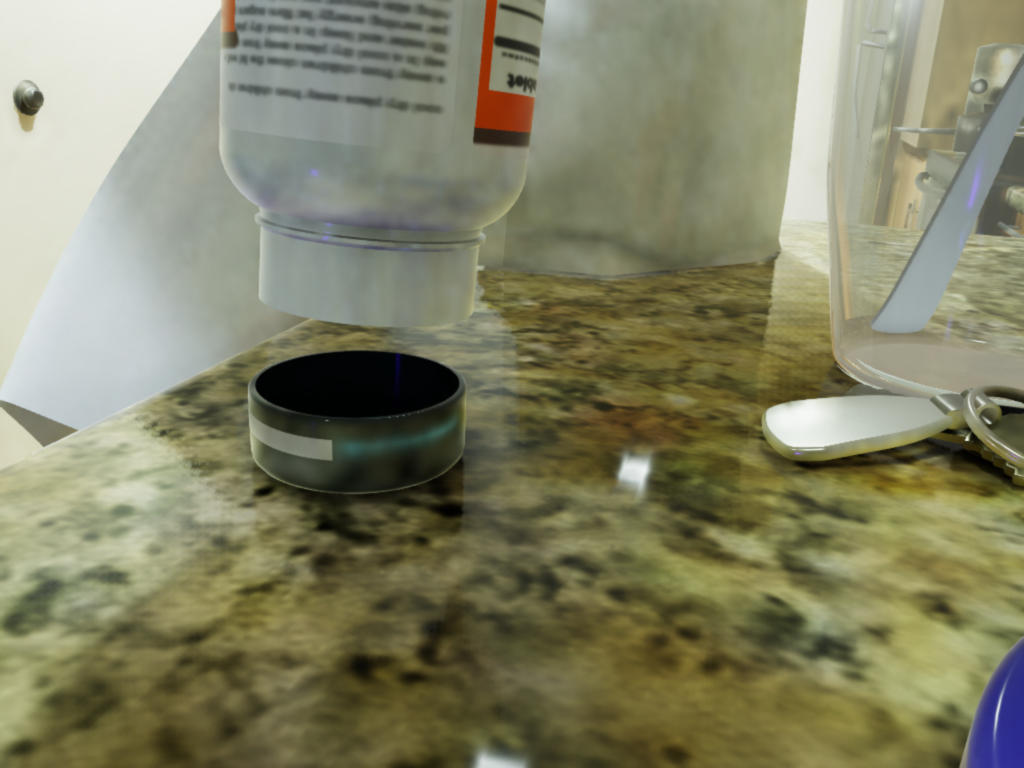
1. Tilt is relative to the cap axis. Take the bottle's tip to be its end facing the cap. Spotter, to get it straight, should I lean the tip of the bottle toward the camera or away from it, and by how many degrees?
Away from the camera, 2°
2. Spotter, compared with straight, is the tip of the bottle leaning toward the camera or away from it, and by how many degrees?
Toward the camera, 2°
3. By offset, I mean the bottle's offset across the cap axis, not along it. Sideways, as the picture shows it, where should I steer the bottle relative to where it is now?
Further left
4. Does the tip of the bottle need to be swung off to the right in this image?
Yes.
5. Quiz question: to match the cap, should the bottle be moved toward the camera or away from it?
Away from it
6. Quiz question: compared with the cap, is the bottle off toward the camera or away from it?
Toward it
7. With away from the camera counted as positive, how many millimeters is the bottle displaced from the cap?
-4.7 mm
